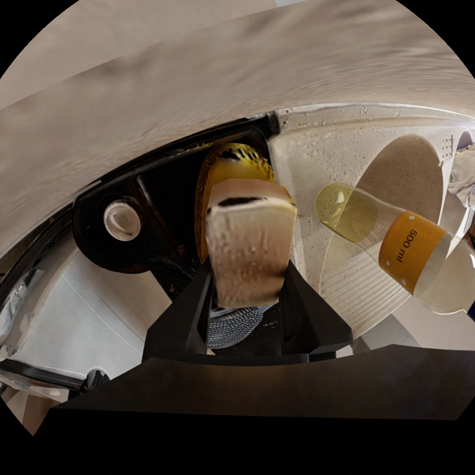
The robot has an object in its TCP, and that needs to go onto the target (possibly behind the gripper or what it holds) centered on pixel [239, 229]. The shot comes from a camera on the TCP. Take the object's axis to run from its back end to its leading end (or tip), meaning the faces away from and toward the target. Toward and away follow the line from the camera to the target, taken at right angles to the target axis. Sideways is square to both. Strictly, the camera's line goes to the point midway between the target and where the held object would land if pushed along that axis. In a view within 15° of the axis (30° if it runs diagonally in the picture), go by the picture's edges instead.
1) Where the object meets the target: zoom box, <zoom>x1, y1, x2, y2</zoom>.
<zoom>130, 100, 380, 350</zoom>
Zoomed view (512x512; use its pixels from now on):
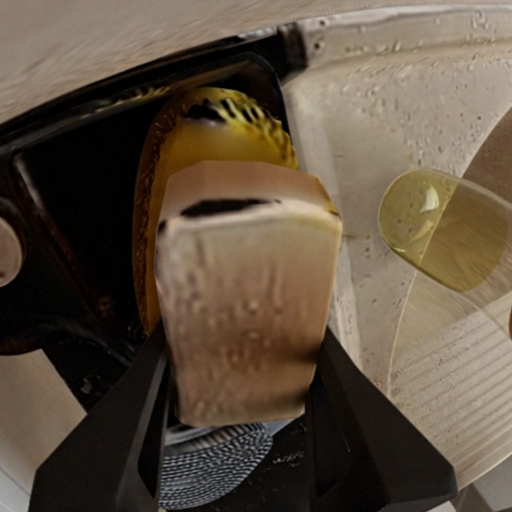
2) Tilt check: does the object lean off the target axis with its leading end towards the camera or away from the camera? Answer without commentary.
towards
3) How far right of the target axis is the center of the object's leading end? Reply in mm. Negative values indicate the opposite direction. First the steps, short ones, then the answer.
Leading end at (239, 282), target at (224, 264)
Gap along the axis ≈ 16.8 mm
Pushed straight on, it lands at (227, 262)
Its miss has a component of 3.3 px right
Scale that way ≈ 2.66 px/mm
Offset = 3.3 / 2.66 = 1.2 mm
Answer: 1.2
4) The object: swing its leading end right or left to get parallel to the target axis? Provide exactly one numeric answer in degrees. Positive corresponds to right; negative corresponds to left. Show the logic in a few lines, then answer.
Leading end at (239, 282)
30 mm back along its center line: (241, 348)
If it were straight, that would be at (269, 330)
The difference has a component of 33.1 px left
At about 3.55 px/mm, that's 33.1 / 3.55 = 9.3 mm
Its back end leans asin(9.3 / 30) = 18° that way, so its leading end points right
Answer: -18
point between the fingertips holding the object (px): (239, 321)
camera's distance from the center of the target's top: 15.2 cm
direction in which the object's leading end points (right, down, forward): [0.02, -0.62, 0.78]
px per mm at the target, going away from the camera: 2.3
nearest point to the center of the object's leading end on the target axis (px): (236, 285)
